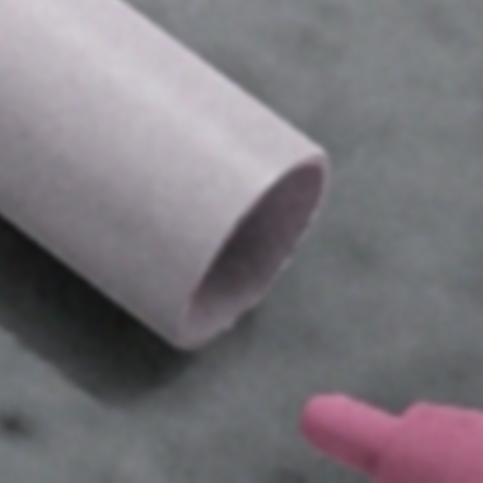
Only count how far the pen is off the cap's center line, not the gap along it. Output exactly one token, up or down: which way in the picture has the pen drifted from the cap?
down

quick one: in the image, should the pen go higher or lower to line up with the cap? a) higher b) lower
a

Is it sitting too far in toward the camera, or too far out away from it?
Too far in toward the camera

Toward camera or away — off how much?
1.4 mm toward the camera.

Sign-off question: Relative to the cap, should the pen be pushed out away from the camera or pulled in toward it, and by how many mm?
Out away from the camera, 1.4 mm

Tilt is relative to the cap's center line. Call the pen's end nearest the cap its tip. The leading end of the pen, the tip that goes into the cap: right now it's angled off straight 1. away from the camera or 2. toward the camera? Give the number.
1

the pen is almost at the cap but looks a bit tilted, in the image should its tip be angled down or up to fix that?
its tip should be angled up.

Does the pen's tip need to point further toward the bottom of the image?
No

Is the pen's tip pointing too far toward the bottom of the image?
Yes
